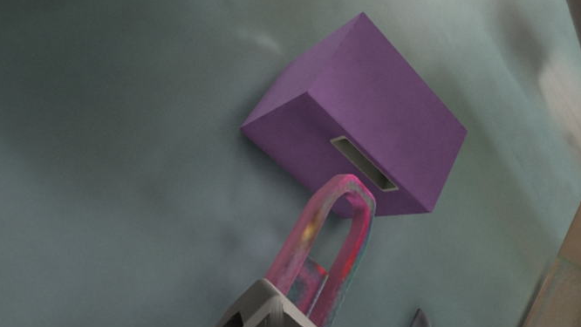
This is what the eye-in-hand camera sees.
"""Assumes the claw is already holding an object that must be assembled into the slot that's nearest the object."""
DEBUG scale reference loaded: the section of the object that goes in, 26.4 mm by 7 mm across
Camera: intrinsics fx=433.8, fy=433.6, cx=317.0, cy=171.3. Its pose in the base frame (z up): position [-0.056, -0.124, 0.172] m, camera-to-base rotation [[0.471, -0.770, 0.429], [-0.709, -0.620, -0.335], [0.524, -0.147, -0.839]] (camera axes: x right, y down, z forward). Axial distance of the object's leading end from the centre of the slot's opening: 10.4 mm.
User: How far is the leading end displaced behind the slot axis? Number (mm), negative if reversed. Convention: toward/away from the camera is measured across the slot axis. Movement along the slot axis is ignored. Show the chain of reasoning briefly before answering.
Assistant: Leading end at (358, 186), slot at (364, 165)
Gap along the axis ≈ 10.4 mm
Pushed straight in, it lands at (370, 163)
Its miss has a component of 4.7 px toward the viewer
Scale that way ≈ 1.38 px/mm
Offset = 4.7 / 1.38 = 3.4 mm
Answer: -3.4
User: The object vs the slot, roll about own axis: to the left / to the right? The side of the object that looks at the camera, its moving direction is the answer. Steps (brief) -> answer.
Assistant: Across its leading end, its midline runs from (344, 171) to (370, 200)
Matched to the slot, that would run from (341, 171) to (373, 200)
So it's rolled about 10° to the right
Answer: right
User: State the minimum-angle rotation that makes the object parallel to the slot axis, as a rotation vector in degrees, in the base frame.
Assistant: [0, -1, -1]
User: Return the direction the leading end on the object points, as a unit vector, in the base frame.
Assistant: [1.00, 0.02, -0.02]
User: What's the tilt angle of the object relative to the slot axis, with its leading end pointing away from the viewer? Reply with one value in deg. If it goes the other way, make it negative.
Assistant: 1
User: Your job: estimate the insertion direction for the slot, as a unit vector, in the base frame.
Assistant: [1.00, 0.00, 0.00]
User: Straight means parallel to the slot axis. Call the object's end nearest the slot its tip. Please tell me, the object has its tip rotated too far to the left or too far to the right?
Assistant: Too far to the left.
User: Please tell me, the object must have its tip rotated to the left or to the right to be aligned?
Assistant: To the right.
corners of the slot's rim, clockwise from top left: (331, 142), (345, 137), (397, 187), (381, 189)
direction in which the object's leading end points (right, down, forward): [0.45, -0.78, 0.44]
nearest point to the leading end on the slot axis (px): (352, 187)
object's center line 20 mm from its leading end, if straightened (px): (331, 234)
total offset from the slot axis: 3.7 mm
